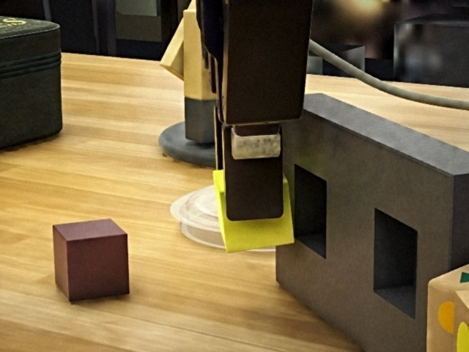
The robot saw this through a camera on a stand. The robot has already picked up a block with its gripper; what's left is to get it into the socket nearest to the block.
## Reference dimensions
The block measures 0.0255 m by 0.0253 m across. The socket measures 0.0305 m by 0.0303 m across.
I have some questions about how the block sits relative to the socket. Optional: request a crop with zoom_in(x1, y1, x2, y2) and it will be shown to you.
zoom_in(170, 100, 380, 310)
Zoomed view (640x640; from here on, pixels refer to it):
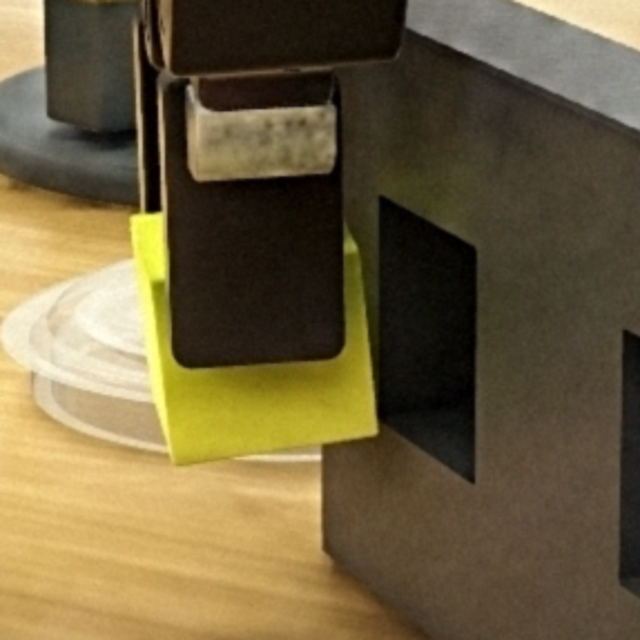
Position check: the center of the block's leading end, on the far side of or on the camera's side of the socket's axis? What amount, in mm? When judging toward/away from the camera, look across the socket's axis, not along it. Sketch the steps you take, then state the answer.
Leading end at (353, 308), socket at (425, 336)
Gap along the axis ≈ 4.6 mm
Pushed straight in, it lands at (386, 304)
Its miss has a component of 35.3 px away from the camera
Scale that way ≈ 3.04 px/mm
Offset = 35.3 / 3.04 = 11.6 mm
Answer: far side, 11.6 mm
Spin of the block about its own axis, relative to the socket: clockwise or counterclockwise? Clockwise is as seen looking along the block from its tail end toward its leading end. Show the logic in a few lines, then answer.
Across its leading end, its midline runs from (343, 216) to (363, 399)
Matched to the socket, that would run from (342, 213) to (364, 402)
So it's rolled about 5° clockwise
Answer: clockwise
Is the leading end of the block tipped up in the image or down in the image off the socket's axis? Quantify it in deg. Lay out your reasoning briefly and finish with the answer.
Leading end at (353, 308)
20 mm back along its center line: (200, 331)
If it were straight, that would be at (208, 324)
The difference has a component of 5.9 px down in the image
At about 7.83 px/mm, that's 5.9 / 7.83 = 0.8 mm
Its tail end leans asin(0.8 / 20) = 2° that way, so its leading end points up in the image
Answer: up, 2°
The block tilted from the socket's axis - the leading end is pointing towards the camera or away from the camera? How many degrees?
towards, 16°
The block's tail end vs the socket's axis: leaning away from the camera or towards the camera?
away
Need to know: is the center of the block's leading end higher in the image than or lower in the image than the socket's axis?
higher
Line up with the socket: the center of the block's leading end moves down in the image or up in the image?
down
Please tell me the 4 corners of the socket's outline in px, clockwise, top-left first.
(378, 193), (476, 247), (475, 485), (378, 419)
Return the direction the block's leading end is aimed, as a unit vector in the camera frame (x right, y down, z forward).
[0.99, -0.15, 0.07]
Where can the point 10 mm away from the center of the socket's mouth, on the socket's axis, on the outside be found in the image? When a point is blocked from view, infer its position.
(352, 345)
